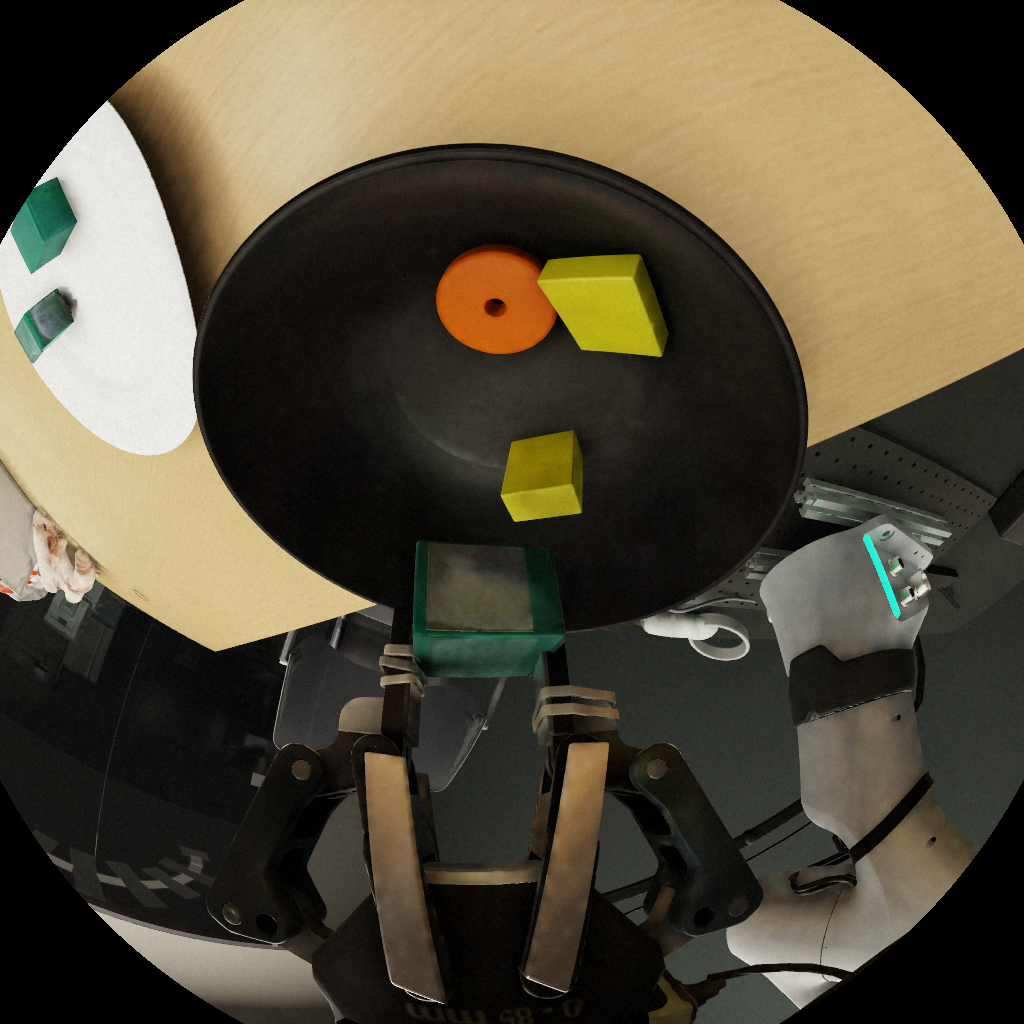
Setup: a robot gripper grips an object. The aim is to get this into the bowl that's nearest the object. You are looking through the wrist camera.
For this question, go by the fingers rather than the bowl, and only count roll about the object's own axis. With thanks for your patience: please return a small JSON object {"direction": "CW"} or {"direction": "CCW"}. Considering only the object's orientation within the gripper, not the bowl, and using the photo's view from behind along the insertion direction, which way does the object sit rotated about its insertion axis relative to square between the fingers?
{"direction": "CW"}
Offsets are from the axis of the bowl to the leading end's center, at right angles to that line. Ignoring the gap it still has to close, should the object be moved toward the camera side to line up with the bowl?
Yes
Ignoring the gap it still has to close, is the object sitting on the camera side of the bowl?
No
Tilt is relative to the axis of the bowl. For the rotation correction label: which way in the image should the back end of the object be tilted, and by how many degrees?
Left, 10°
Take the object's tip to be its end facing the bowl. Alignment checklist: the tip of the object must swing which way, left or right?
right
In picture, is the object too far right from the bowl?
Yes
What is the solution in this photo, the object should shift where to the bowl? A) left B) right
A
